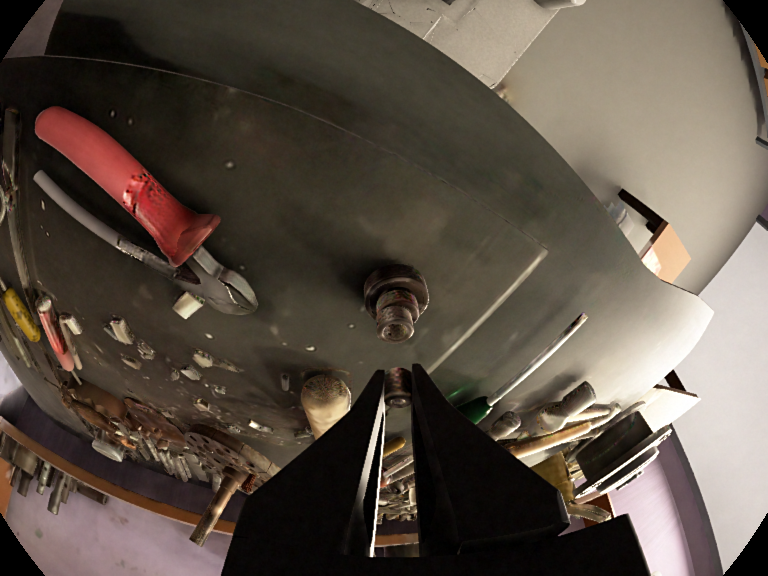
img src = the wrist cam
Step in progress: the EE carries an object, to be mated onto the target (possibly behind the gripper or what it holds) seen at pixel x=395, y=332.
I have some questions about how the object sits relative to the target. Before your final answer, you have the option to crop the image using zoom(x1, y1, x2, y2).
zoom(310, 280, 450, 420)
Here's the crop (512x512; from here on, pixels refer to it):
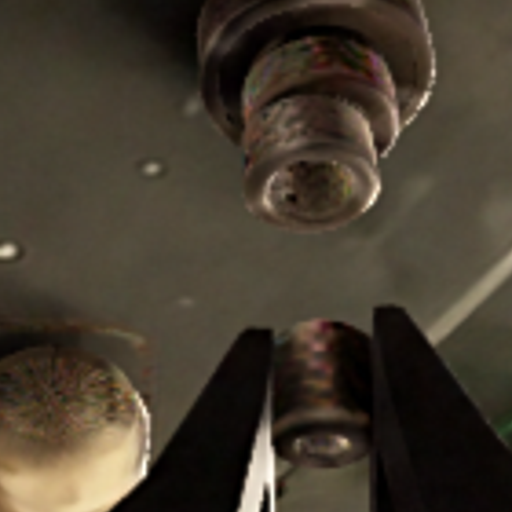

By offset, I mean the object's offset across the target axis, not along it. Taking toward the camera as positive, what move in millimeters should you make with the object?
1.8 mm

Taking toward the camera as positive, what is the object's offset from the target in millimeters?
-1.8 mm

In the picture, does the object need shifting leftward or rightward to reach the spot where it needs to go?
It needs shifting rightward.

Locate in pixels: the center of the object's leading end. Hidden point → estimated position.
(322, 345)

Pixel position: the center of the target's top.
(312, 193)

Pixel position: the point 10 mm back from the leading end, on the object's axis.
(323, 427)

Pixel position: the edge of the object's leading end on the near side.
(318, 315)

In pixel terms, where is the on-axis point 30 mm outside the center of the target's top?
(340, 417)

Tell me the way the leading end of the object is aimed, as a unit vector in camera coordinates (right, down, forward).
[0.02, -0.66, 0.75]

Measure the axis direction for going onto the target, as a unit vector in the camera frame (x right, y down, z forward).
[-0.07, -0.64, 0.76]

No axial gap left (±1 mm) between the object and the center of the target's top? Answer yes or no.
no

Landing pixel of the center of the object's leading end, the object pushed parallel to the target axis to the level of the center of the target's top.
(305, 204)

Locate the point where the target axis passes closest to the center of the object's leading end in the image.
(330, 335)

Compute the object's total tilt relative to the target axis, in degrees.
5 deg
